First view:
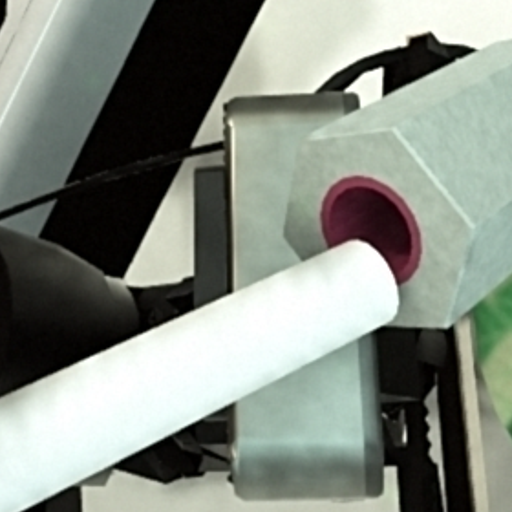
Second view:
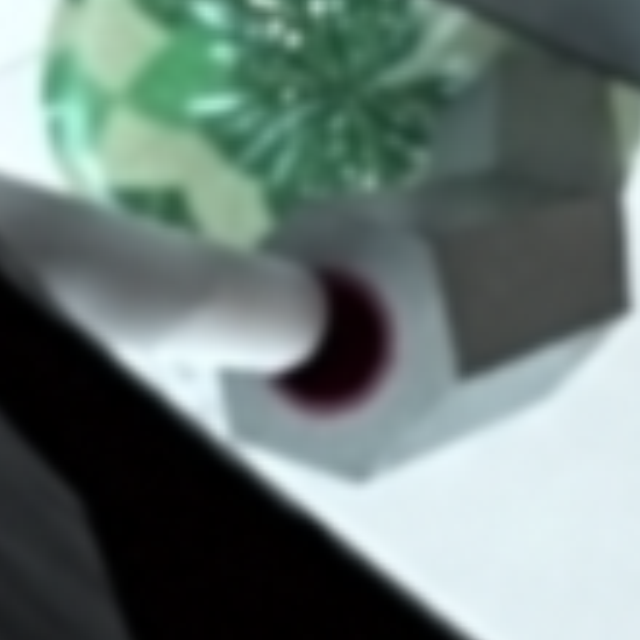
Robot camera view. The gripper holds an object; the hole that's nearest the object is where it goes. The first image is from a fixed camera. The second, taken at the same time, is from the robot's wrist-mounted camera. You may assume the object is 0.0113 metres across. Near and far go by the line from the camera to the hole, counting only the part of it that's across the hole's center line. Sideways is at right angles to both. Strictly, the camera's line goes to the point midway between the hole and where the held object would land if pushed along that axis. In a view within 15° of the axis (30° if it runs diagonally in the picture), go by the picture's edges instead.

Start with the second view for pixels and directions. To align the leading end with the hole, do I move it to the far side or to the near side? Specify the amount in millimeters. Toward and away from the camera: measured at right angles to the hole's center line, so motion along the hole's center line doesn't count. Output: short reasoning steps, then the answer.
The second view: leading end at [273, 315], hole at [326, 342]
The first view: leading end at [367, 282], hole at [369, 232]
Let g be the gap along the axis, d the offset away from the second view's camera, and s the offset downward in the second view
s ≈ -4.2 mm
In the second view it looks 4.6 mm out along the axis: 0.45 g + 0.89 d + 0.02 s = 4.6
In the first view it looks 3.7 mm out along the axis: 0.67 g - 0.43 d - 0.61 s = 3.7
Solving: g = 3.8 mm, d = 3.3 mm
Answer: Near side, 3.3 mm
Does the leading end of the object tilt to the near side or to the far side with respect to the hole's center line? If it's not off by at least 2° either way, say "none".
Far side
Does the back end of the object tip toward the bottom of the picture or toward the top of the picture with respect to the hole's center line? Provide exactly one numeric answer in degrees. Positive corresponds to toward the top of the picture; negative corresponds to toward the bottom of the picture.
6
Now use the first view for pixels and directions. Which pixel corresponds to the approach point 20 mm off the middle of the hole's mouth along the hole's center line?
[273, 295]
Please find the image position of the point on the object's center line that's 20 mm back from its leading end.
[240, 343]
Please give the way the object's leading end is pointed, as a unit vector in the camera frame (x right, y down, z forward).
[0.81, -0.30, 0.50]
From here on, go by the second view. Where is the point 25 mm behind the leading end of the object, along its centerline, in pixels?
[198, 300]
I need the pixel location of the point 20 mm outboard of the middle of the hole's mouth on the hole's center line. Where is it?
[231, 368]
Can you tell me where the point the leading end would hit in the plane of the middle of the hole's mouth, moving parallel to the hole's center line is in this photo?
[291, 311]
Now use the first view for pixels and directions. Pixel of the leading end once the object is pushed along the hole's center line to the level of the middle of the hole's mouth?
[384, 270]
